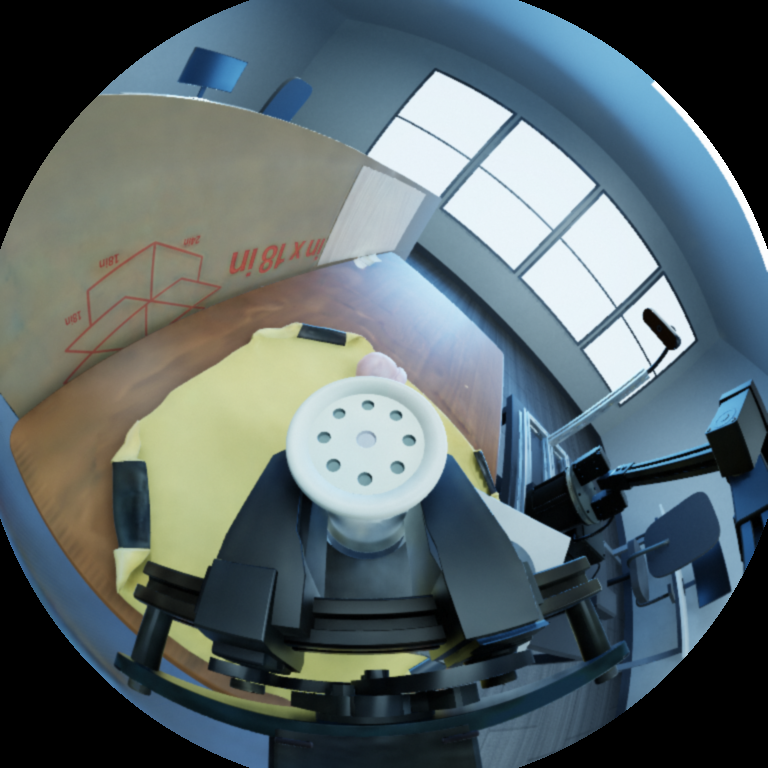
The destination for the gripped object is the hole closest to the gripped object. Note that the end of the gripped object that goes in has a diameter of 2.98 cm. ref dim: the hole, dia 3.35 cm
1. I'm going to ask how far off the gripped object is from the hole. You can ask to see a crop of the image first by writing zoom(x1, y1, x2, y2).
zoom(250, 430, 430, 610)
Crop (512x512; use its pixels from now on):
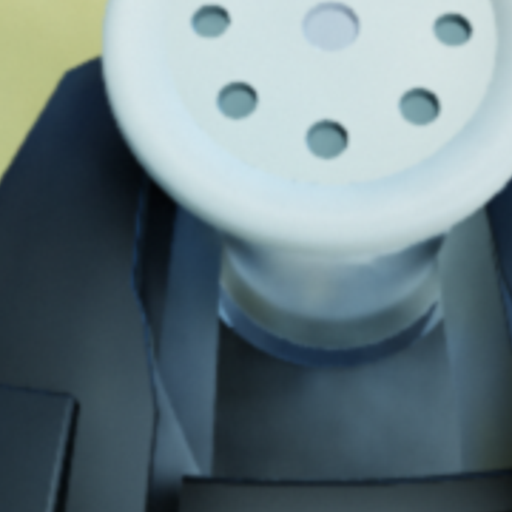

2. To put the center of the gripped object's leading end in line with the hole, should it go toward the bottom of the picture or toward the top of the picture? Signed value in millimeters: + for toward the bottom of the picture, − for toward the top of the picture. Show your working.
Leading end at (333, 226), hole at (331, 230)
Gap along the axis ≈ 1.1 mm
Pushed straight in, it lands at (333, 228)
Its miss has a component of 2.1 px toward the top of the picture
Scale that way ≈ 7.93 px/mm
Offset = 2.1 / 7.93 = 0.3 mm
So: 0.3

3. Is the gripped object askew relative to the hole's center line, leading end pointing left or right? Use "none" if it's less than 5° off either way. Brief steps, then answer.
Leading end at (333, 226)
30 mm back along its center line: (332, 132)
If it were straight, that would be at (340, 144)
The difference has a component of 8.2 px left
At about 11.92 px/mm, that's 8.2 / 11.92 = 0.7 mm
Its back end leans asin(0.7 / 30) = 1° that way, so its leading end points right
So: none

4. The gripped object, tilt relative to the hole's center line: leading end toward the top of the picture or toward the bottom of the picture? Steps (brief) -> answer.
Leading end at (333, 226)
30 mm back along its center line: (332, 132)
If it were straight, that would be at (340, 144)
The difference has a component of 12.0 px toward the top of the picture
At about 11.01 px/mm, that's 12.0 / 11.01 = 1.1 mm
Its back end leans asin(1.1 / 30) = 2° that way, so its leading end points toward the bottom of the picture
So: Down
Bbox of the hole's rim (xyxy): [190, 104, 470, 367]
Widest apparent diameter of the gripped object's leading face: 252 px
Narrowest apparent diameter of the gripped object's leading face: 234 px
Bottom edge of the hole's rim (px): (328, 368)
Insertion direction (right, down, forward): [-0.07, 0.63, 0.77]
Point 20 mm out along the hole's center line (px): (334, 184)
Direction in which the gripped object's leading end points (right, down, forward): [-0.05, 0.66, 0.75]
